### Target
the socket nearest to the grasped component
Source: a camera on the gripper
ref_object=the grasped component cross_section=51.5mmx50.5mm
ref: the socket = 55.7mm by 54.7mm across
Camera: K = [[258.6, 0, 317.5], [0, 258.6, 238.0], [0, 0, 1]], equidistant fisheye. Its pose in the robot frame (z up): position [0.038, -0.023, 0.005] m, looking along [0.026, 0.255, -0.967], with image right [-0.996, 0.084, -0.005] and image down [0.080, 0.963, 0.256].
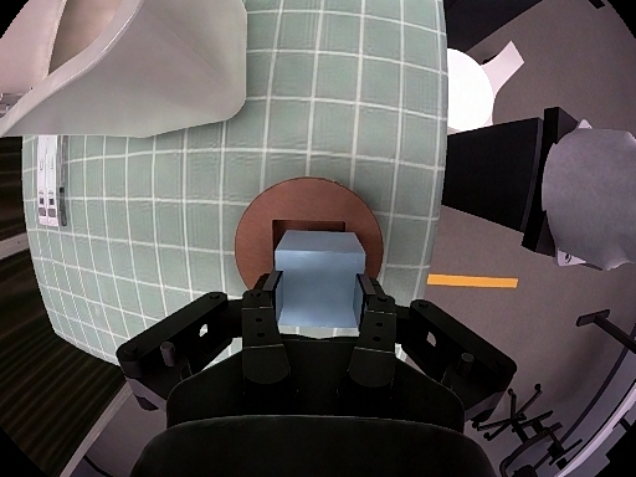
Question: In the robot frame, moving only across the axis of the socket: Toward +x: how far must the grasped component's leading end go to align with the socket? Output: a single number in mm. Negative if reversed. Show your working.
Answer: Move to the right ≈ -9.0 mm, along [-0.99, 0.15, 0.00]
Move further from the camera ≈ -4.7 mm, along [0.15, 0.99, 0.00]
x: -9.0 × -0.99 + -4.7 × 0.15 = 8.2 mm
Final answer: +8.2

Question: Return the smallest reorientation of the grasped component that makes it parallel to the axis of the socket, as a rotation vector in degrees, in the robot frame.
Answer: [0, 0, 0]

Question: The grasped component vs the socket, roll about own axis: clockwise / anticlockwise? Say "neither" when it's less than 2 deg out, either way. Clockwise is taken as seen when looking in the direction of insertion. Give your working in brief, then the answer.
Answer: Across its leading end, its midline runs from (286, 261) to (352, 264)
Matched to the socket, that would run from (286, 261) to (352, 263)
So it's rolled about 0°
Final answer: neither

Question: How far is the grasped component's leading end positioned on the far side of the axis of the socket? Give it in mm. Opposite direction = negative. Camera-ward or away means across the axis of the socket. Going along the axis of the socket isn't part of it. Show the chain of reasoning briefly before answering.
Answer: Leading end at (319, 262), socket at (308, 254)
Gap along the axis ≈ 3.6 mm
Pushed straight in, it lands at (319, 261)
Its miss has a component of 5.7 px further from the camera
Scale that way ≈ 1.2 px/mm
Offset = 5.7 / 1.2 = 4.8 mm
Final answer: +4.8

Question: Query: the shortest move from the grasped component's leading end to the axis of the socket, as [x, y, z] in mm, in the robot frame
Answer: [8.2, -6.0, 0.0]

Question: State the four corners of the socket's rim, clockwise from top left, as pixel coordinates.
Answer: (272, 219), (345, 221), (341, 287), (273, 285)

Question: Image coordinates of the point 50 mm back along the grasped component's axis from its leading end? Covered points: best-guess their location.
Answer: (318, 291)

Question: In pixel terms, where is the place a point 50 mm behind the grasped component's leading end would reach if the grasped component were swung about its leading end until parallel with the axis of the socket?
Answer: (319, 291)
